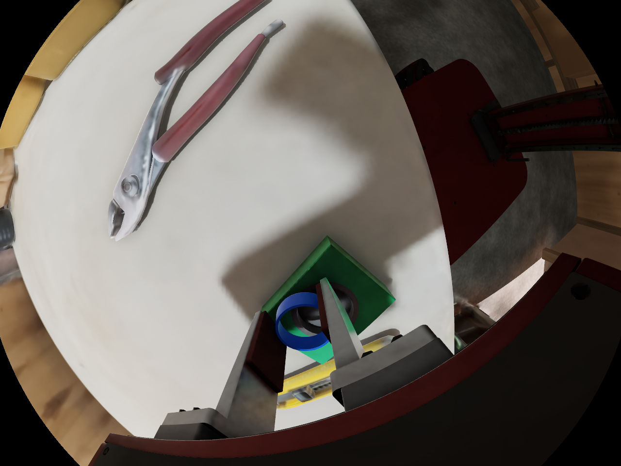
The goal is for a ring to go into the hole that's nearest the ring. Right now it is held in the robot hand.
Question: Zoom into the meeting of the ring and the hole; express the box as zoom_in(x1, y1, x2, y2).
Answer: zoom_in(230, 210, 390, 370)
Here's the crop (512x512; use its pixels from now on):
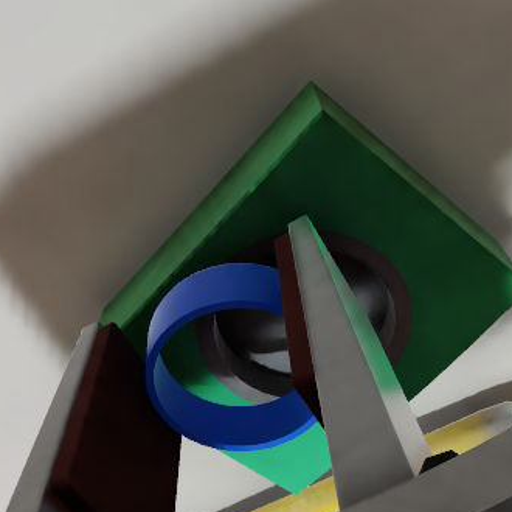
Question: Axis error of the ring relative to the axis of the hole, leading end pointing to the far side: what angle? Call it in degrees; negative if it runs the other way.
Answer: 0.4
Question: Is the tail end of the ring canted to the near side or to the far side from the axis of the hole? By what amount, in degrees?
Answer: near side, 0.4°
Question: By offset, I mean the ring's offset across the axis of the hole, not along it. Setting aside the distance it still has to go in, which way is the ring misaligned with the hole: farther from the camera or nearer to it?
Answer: Nearer
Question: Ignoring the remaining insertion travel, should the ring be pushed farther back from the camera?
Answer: Yes.
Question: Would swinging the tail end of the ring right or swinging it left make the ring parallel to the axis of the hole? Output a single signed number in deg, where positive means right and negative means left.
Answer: -0.4
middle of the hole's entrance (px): (305, 328)
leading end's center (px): (240, 342)
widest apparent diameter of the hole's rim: 182 px
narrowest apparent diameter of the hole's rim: 150 px
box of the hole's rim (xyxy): [213, 246, 395, 399]
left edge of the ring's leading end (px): (149, 347)
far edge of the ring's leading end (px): (248, 412)
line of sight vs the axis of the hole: 33.0°
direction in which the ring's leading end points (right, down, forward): [-0.03, -0.21, 0.98]
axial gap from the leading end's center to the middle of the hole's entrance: 8.6 mm
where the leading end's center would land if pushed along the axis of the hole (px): (240, 317)
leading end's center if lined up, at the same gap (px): (308, 353)
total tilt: 0.6°
